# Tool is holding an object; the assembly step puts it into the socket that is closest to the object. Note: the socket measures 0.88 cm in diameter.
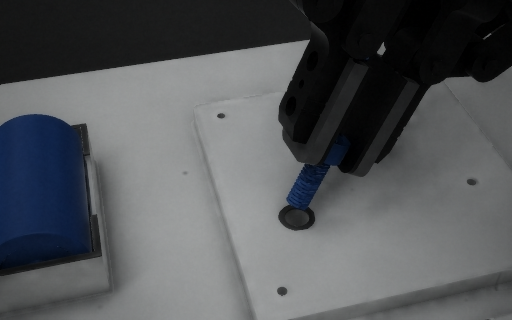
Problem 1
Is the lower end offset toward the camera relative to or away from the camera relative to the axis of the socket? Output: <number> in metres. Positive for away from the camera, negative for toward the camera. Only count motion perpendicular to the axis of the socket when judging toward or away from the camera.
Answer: 0.0003

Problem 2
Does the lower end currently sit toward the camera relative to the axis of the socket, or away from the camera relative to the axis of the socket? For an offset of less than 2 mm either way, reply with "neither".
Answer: neither

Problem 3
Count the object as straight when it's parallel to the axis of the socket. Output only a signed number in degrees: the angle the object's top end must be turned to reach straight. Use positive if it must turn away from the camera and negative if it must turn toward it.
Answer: -20

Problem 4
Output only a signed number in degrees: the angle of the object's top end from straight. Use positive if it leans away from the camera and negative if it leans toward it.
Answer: 20

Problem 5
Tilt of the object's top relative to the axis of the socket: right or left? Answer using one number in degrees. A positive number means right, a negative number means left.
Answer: 22

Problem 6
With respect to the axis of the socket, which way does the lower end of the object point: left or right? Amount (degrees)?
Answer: left, 22°

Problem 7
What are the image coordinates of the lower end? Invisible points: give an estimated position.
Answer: (296, 203)

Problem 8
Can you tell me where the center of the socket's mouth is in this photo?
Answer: (296, 216)

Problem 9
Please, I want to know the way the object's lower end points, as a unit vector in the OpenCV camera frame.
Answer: [-0.40, 0.82, 0.40]

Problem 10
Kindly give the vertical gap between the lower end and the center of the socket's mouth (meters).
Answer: 0.0064 m

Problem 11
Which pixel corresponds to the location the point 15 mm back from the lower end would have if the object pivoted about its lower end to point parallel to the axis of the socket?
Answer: (298, 173)

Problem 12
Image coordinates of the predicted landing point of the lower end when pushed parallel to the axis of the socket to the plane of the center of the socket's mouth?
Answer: (295, 216)
